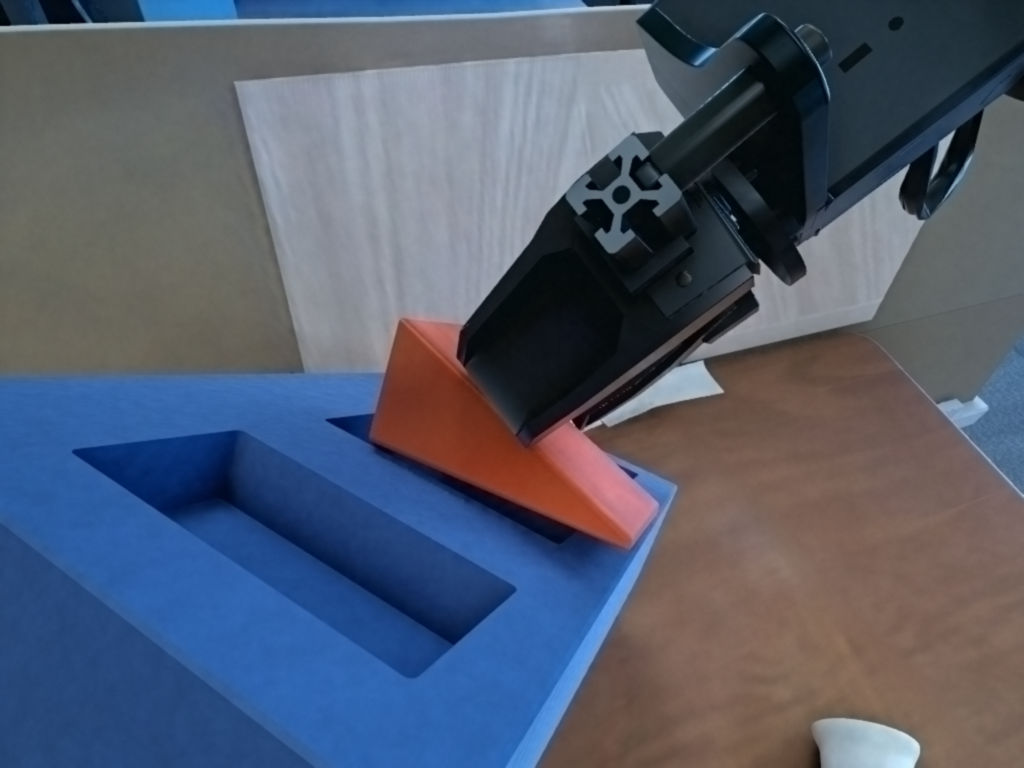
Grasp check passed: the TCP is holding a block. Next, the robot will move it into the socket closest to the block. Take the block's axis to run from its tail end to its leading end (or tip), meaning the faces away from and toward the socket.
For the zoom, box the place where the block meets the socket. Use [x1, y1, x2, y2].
[220, 160, 820, 760]
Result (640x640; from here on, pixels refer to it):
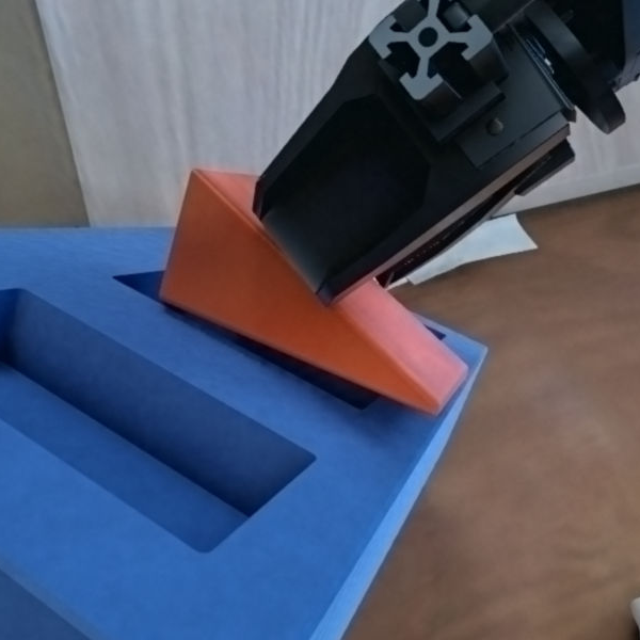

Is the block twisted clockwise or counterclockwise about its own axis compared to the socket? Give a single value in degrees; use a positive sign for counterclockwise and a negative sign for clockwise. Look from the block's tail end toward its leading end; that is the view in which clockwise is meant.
0

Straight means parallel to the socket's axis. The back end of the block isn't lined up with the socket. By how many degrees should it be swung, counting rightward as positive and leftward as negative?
+5°

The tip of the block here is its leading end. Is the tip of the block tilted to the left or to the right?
The tip is tilted to the right.

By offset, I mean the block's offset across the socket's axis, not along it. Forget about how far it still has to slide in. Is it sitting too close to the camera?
Yes

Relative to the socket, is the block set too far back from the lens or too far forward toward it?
Too far forward toward the lens, 8.2 mm.

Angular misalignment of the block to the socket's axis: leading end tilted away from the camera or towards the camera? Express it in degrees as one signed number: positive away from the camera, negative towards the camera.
0

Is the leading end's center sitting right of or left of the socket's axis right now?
right

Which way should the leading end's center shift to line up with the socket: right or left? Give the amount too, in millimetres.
left, 11.0 mm

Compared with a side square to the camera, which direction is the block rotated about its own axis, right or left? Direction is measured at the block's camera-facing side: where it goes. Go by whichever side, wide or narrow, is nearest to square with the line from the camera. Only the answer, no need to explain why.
left

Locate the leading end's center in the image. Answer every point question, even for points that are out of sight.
(315, 340)

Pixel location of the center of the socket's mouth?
(262, 327)

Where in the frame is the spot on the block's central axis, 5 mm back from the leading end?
(322, 316)

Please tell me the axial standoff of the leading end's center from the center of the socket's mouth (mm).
4.1 mm

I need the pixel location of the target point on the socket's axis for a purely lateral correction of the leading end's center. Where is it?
(269, 309)

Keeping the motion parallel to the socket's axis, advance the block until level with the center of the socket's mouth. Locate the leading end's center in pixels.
(307, 358)
